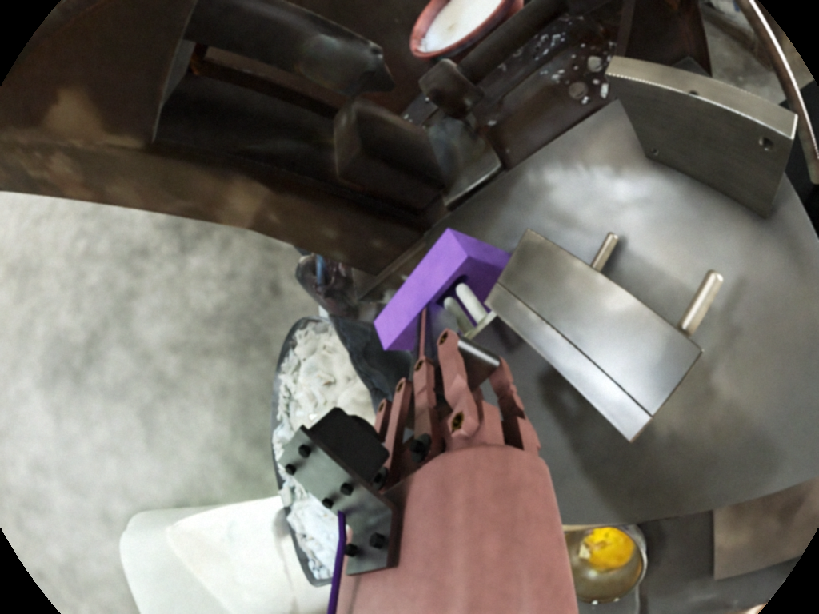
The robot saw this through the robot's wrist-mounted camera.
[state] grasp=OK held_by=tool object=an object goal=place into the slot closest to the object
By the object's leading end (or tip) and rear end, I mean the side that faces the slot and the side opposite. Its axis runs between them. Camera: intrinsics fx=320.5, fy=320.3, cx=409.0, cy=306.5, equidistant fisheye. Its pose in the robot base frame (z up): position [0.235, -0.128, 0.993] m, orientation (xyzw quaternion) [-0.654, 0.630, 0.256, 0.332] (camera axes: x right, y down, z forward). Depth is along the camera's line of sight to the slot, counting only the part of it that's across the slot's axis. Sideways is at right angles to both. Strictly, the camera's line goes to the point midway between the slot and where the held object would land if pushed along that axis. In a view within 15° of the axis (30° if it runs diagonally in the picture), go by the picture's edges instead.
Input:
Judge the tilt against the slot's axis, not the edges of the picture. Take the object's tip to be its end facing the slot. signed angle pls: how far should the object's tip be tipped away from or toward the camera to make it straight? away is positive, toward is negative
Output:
+5°

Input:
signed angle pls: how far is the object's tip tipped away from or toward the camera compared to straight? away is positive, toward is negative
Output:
-5°

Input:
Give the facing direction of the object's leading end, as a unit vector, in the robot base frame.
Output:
[0.76, 0.64, 0.11]

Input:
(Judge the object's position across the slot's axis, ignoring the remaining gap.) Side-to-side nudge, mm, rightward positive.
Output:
3.3 mm

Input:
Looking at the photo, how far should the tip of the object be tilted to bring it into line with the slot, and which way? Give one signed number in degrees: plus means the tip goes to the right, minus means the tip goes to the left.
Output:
4°

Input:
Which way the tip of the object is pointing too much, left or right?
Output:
It points too much to the left.

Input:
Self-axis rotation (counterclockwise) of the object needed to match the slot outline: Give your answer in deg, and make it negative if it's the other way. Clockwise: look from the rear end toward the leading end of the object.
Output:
2

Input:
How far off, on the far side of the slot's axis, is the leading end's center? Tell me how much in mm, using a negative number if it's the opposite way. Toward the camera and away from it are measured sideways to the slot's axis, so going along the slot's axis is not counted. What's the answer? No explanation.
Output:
0.5

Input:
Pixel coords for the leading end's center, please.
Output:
(441, 306)

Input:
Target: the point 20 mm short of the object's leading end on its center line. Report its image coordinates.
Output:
(457, 329)

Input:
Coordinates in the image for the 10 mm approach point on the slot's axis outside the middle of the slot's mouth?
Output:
(450, 311)

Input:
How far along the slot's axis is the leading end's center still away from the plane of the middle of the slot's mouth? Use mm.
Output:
3.5 mm

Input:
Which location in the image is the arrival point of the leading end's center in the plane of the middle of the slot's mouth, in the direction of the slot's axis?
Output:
(439, 302)

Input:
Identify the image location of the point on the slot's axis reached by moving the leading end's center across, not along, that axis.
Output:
(445, 303)

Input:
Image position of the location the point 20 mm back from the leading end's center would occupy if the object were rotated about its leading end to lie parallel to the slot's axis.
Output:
(454, 329)
